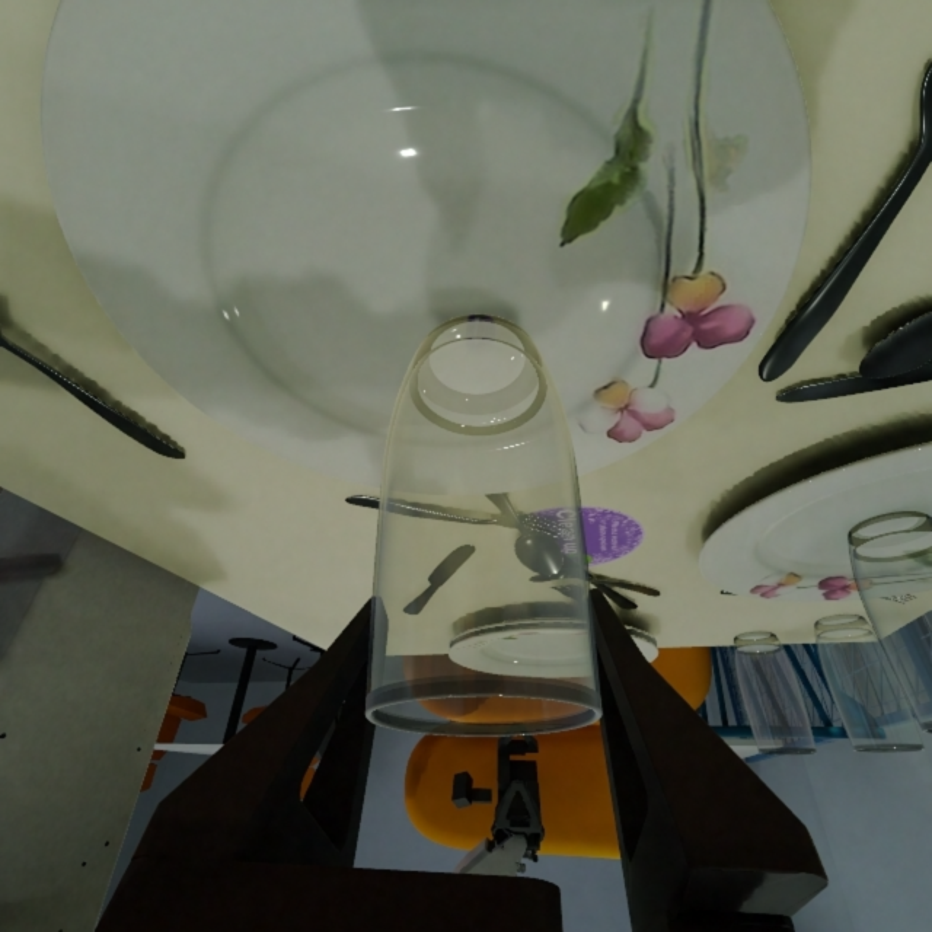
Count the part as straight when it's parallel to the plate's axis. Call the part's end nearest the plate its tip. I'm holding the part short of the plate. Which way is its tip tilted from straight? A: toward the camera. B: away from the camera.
B

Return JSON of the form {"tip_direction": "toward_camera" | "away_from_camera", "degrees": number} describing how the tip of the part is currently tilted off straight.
{"tip_direction": "away_from_camera", "degrees": 3}

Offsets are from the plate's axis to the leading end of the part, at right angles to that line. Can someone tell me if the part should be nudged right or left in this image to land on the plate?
It should be nudged left.

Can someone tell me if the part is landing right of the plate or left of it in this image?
It's landing right of it.
